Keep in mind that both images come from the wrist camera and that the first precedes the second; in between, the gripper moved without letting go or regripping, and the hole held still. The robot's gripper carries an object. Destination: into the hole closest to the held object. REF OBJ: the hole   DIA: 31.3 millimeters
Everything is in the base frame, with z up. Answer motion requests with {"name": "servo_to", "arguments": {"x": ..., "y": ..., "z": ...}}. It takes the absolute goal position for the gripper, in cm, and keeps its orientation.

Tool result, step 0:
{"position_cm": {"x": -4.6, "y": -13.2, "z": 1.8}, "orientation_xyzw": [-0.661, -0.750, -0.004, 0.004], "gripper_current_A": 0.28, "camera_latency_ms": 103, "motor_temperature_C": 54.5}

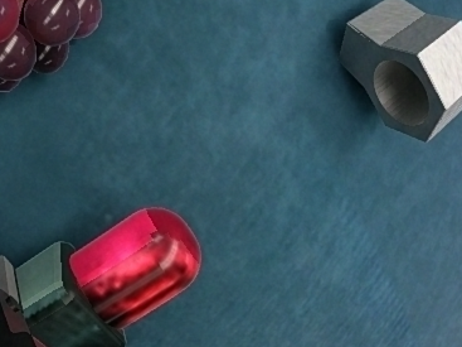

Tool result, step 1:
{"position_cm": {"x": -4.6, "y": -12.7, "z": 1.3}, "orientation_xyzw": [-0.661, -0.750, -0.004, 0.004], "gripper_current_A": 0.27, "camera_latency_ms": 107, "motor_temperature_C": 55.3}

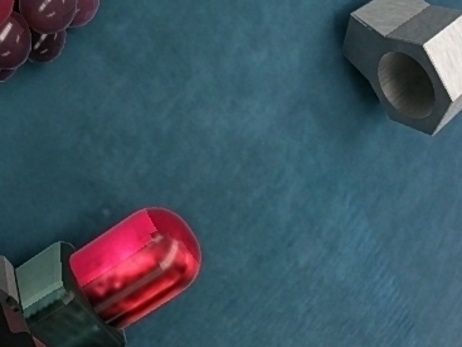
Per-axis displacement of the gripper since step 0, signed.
{"x": 0.0, "y": 0.5, "z": -0.5}
